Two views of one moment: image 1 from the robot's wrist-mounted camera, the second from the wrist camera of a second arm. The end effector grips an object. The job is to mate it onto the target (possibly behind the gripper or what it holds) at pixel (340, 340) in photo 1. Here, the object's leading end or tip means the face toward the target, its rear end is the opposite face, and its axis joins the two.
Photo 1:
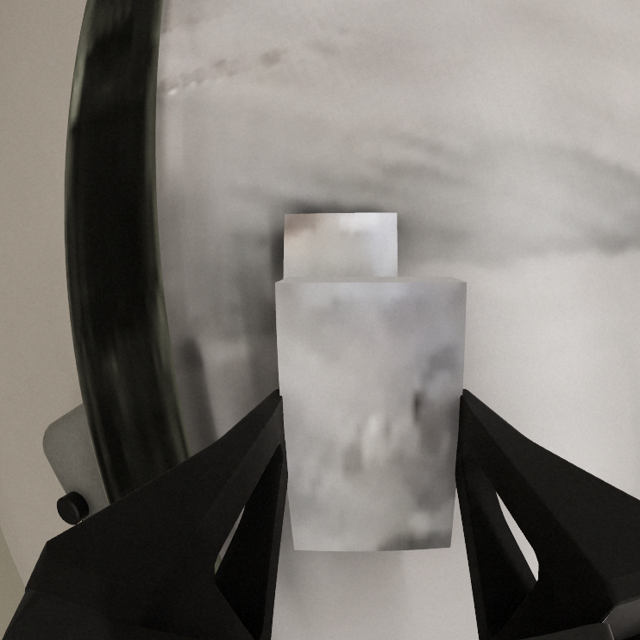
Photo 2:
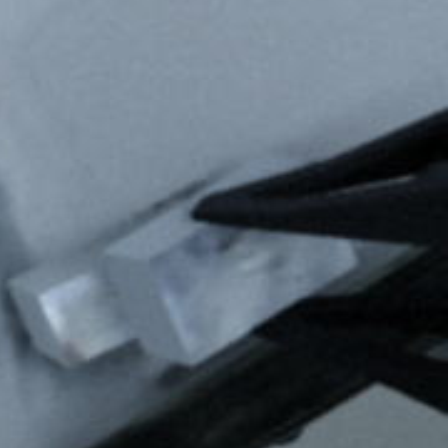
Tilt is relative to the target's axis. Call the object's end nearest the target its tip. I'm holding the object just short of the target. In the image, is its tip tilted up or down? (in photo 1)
Up
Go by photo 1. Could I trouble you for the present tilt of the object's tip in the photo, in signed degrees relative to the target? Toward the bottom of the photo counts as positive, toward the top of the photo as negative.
-9°
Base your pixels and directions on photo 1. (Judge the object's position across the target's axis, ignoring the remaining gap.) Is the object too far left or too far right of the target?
right
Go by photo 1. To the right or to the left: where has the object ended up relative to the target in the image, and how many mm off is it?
To the right, 9.2 mm
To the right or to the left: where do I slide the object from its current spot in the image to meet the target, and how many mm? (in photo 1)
To the left, 9.2 mm
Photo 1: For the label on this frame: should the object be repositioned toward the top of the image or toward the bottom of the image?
Top
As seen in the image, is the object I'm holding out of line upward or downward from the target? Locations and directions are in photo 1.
downward
